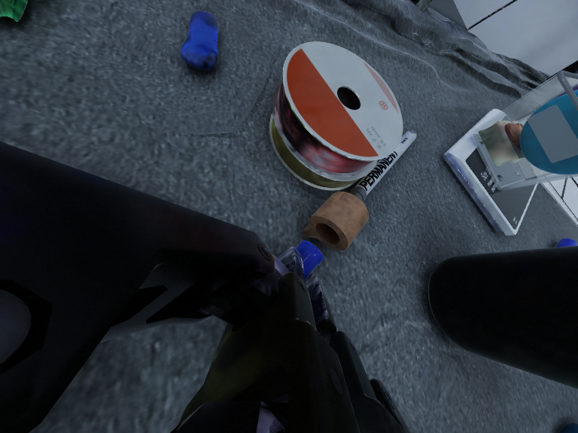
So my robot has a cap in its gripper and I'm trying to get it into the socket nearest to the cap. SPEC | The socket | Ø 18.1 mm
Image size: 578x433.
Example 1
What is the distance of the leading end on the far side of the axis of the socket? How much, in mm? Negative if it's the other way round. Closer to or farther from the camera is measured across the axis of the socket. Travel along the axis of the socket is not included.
+1.7
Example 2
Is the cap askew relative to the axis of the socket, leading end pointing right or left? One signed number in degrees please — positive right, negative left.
+1
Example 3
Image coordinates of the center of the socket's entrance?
(327, 233)
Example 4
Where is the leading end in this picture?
(312, 250)
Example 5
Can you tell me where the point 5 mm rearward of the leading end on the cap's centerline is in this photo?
(307, 255)
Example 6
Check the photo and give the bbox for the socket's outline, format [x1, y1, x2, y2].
[315, 223, 339, 244]
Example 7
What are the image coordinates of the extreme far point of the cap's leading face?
(309, 253)
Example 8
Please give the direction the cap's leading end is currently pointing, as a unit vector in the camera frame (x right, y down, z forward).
[0.66, -0.62, 0.42]
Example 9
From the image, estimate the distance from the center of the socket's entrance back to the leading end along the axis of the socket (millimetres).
14.5
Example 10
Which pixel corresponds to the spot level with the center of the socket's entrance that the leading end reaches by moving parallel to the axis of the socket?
(325, 234)
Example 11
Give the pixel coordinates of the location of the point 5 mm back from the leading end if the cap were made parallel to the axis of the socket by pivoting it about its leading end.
(307, 255)
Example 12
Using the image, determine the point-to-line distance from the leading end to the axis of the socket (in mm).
1.7
